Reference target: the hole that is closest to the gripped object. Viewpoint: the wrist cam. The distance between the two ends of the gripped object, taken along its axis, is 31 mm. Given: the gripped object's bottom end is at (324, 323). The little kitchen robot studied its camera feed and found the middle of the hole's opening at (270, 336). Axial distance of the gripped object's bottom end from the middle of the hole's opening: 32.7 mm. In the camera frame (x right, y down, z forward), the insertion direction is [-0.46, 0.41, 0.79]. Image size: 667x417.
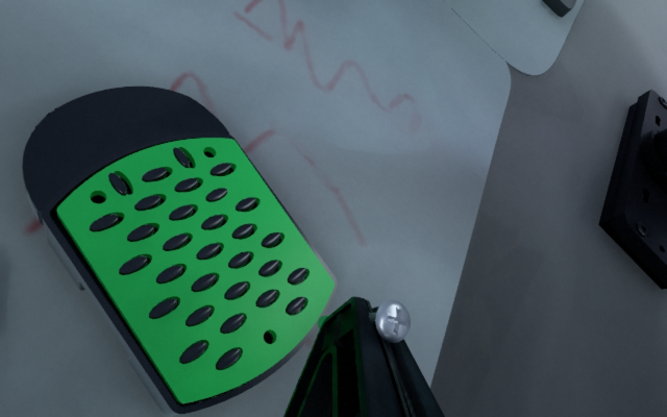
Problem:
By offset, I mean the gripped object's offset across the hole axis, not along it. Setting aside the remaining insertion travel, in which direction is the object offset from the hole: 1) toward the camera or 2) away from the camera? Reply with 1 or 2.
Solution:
2

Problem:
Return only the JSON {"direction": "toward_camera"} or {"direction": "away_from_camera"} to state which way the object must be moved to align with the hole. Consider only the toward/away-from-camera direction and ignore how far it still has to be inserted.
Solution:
{"direction": "toward_camera"}

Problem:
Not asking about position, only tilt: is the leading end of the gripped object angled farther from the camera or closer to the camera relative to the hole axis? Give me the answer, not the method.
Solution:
Farther

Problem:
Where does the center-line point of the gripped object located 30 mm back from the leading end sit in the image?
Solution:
(394, 321)

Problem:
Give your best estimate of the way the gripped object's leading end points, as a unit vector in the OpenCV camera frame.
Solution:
[-0.46, 0.24, 0.85]

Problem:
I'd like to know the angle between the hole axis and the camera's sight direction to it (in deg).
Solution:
21°

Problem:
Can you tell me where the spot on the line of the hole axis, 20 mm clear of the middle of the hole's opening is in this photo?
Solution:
(294, 324)

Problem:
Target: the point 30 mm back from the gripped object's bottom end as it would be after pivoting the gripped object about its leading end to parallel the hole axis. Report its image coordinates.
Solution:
(392, 293)

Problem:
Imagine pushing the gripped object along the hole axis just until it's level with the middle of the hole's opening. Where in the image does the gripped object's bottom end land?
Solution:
(278, 343)

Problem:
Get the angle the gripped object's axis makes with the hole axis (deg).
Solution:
10°
